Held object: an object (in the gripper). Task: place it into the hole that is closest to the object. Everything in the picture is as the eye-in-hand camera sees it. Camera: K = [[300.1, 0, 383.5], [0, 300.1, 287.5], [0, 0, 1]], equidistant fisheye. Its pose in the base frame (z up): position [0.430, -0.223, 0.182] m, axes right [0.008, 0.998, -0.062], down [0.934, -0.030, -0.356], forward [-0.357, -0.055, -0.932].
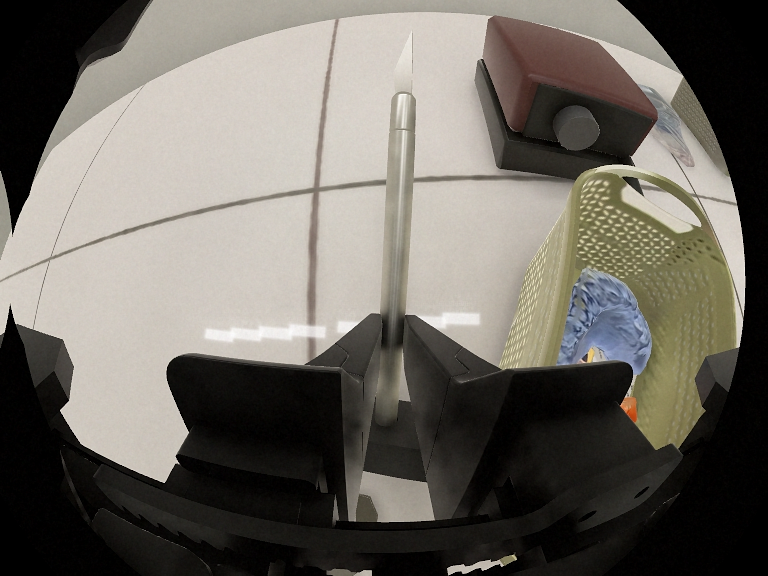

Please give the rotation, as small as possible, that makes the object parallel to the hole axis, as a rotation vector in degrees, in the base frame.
[0, -1, 0]
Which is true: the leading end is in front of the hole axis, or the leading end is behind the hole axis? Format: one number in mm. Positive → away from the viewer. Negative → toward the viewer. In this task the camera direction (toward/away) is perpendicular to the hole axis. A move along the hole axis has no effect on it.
-2.8
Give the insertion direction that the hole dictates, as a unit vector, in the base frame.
[0.85, -0.09, -0.53]
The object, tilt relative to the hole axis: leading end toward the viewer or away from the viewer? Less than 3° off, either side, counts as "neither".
neither
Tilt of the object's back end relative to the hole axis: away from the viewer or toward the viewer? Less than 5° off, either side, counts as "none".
none
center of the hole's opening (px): [386, 418]
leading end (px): [385, 421]
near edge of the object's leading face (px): [385, 428]
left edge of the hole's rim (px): [374, 417]
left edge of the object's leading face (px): [374, 420]
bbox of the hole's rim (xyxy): [374, 411, 398, 425]
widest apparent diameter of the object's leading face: 22 px
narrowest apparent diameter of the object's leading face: 13 px
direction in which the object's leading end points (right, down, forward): [-0.05, 0.98, 0.21]
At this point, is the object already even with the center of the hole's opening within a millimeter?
yes
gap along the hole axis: 0.4 mm
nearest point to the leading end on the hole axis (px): [386, 417]
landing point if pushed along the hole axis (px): [385, 422]
